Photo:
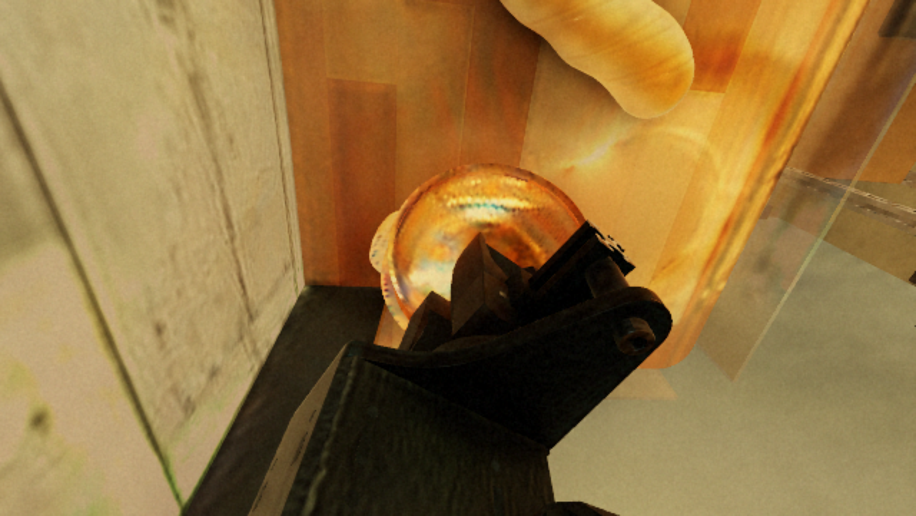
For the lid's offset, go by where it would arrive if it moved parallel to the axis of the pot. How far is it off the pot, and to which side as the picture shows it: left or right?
4.4 mm to the right

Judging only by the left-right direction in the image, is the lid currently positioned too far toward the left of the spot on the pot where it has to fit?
No

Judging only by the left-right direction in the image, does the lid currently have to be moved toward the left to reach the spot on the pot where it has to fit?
Yes

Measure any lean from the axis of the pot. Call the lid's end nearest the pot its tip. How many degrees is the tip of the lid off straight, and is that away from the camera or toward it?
7°, away from the camera

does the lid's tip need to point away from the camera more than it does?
no

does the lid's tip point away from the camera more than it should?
yes

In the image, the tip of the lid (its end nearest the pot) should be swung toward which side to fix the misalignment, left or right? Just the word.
left

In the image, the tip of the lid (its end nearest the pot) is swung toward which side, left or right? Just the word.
right

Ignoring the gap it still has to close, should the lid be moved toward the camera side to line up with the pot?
No
